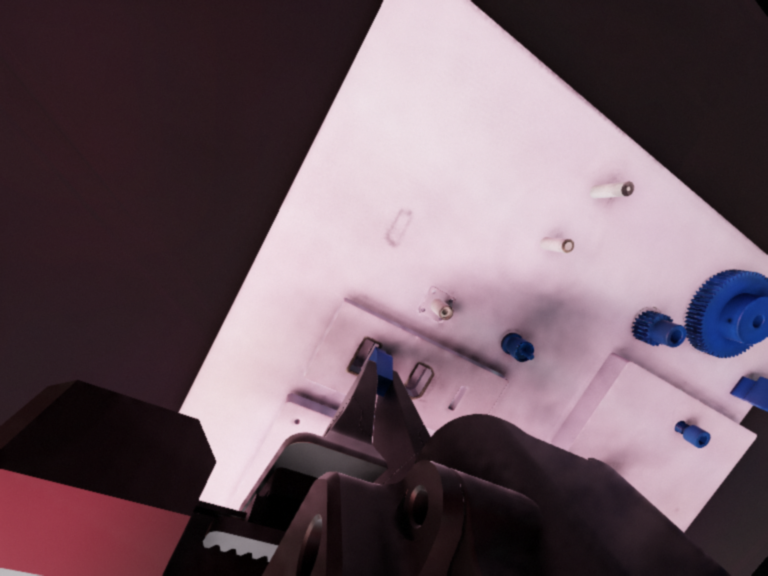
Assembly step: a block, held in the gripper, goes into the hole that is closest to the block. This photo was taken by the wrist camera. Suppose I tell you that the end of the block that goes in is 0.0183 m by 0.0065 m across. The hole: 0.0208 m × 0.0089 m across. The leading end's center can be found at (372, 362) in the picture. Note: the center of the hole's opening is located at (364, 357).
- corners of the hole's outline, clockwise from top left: (366, 338), (379, 345), (362, 375), (348, 369)
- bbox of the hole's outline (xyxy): [348, 338, 379, 375]
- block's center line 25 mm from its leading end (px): (379, 384)
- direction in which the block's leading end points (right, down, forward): [-0.17, -0.20, 0.96]
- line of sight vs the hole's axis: 26 degrees
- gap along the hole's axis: 0.8 mm
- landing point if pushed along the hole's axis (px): (372, 361)
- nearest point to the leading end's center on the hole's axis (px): (364, 358)

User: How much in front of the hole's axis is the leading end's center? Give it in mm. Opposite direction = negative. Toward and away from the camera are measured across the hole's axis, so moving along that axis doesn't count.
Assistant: -4.1

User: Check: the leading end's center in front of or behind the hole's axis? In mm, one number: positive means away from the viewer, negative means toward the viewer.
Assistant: 4.1

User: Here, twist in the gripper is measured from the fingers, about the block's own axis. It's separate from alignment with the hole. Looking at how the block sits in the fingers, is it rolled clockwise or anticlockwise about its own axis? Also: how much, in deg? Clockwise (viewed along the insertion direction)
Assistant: 0 degrees

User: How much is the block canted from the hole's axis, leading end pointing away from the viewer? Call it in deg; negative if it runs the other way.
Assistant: 1

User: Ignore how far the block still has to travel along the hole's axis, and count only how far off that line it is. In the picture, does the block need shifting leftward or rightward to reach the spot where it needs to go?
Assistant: It needs shifting leftward.

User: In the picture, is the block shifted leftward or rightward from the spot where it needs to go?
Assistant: It's shifted rightward.
